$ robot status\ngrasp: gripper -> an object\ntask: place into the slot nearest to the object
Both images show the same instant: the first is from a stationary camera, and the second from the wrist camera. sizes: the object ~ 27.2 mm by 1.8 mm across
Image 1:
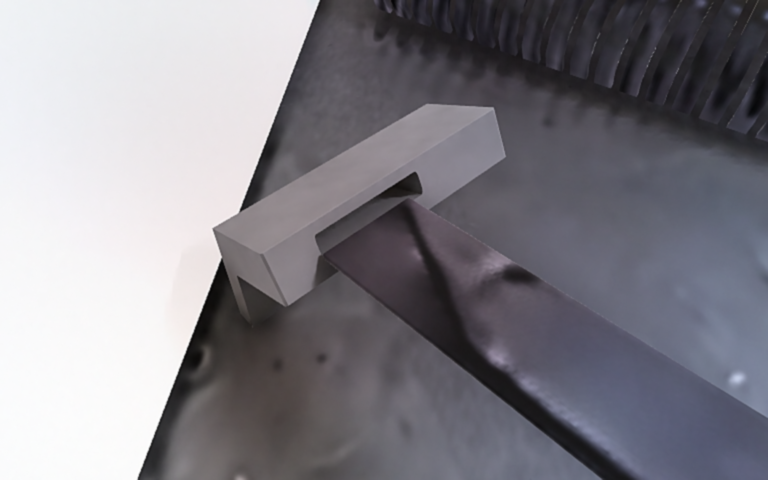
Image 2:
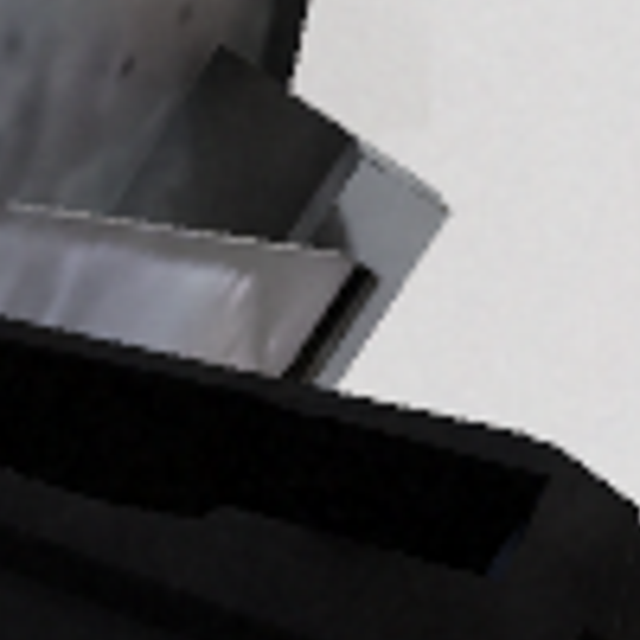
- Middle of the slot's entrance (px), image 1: (371, 213)
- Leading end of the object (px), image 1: (367, 226)
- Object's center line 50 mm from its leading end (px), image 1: (540, 346)
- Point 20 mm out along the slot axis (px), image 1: (425, 230)
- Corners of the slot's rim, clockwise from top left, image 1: (313, 236), (416, 170), (423, 193), (323, 259)
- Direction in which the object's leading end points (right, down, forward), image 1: [-0.67, -0.47, 0.58]
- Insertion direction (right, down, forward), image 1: [-0.59, -0.21, 0.78]
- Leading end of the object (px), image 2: (298, 339)
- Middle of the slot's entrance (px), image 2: (300, 362)
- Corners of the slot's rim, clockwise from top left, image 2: (343, 252), (383, 278), (256, 470), (217, 445)
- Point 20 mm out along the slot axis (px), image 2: (304, 388)
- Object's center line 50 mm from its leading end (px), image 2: (191, 336)
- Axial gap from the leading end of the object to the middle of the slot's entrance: 0.6 mm
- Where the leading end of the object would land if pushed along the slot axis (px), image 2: (298, 338)
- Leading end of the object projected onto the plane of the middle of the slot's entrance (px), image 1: (365, 225)
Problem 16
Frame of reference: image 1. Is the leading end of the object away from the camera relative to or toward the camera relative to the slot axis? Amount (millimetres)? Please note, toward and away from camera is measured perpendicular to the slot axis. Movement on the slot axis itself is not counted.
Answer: Toward, 0.5 mm
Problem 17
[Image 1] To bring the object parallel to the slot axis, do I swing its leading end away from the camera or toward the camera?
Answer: Away
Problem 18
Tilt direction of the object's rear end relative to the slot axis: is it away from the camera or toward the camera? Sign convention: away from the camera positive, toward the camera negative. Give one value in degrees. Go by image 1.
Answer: 14
